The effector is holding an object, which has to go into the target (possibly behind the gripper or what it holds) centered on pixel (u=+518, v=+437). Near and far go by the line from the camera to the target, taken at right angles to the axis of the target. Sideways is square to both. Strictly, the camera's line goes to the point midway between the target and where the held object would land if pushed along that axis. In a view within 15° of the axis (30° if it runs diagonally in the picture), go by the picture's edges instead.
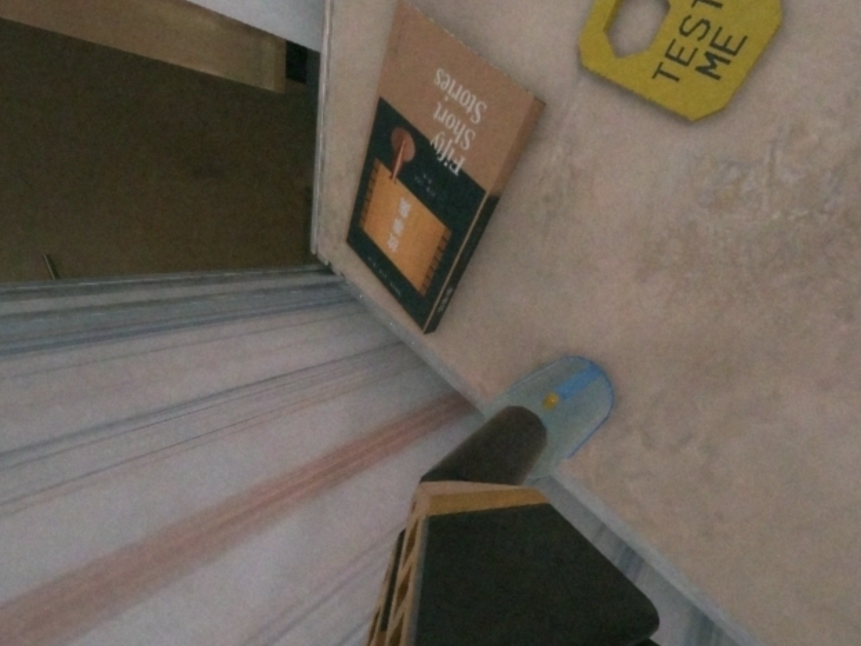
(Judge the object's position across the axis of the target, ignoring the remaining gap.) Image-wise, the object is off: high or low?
High
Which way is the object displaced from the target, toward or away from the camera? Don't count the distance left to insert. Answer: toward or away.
toward
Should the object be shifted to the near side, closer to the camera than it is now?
No
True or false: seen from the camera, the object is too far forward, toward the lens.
True
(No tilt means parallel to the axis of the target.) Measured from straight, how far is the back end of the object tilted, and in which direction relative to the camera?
13.9°, toward the camera
